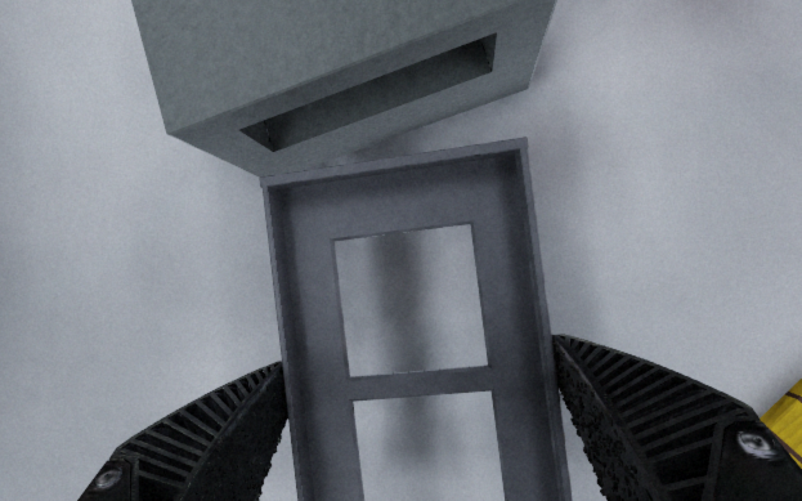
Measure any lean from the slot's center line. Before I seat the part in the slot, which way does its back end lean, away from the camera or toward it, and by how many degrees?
Away from the camera, by 4 degrees.

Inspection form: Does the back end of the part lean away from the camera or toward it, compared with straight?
The back end leans 4° away from the camera.

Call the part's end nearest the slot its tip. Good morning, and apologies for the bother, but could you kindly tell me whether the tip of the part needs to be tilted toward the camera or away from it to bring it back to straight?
Away

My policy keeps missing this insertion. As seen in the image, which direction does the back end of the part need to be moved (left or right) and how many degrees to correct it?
Right, 11 degrees
